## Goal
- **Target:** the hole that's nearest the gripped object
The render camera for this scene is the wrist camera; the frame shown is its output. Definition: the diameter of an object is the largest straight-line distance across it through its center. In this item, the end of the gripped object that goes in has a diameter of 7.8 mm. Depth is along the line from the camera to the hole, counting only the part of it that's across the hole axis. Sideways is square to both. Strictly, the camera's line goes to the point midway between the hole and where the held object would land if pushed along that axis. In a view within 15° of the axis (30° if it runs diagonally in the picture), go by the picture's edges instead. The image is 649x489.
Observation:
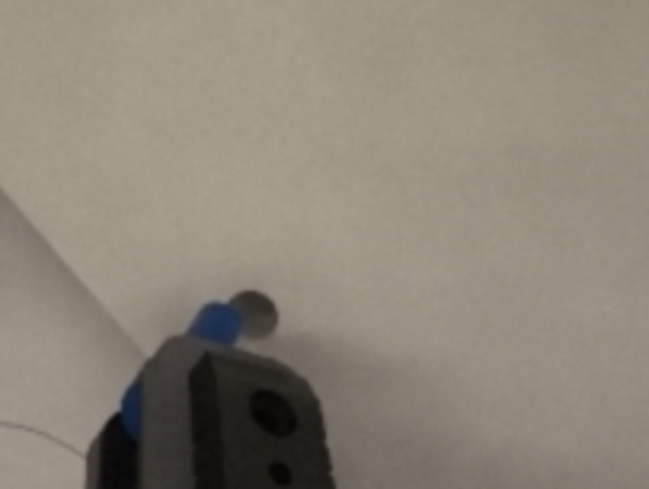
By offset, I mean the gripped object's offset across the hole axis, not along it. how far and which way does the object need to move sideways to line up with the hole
3.9 mm right

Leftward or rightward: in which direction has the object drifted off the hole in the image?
Leftward

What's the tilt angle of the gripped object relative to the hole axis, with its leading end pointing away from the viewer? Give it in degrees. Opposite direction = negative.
-11

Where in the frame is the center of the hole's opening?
[251, 316]

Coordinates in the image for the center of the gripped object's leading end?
[220, 321]

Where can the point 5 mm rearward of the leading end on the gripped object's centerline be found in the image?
[211, 337]

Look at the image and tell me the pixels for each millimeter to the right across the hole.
5.9

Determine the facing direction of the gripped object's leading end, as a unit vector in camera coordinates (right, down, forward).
[0.33, -0.45, 0.83]

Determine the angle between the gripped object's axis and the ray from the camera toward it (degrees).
36 deg

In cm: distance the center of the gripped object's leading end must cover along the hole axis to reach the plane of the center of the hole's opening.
0.91 cm

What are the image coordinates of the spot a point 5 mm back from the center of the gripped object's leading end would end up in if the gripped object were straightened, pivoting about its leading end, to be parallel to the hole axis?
[213, 333]

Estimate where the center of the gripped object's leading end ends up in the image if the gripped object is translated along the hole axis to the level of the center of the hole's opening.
[232, 302]

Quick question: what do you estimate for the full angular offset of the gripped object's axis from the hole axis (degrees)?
11 deg
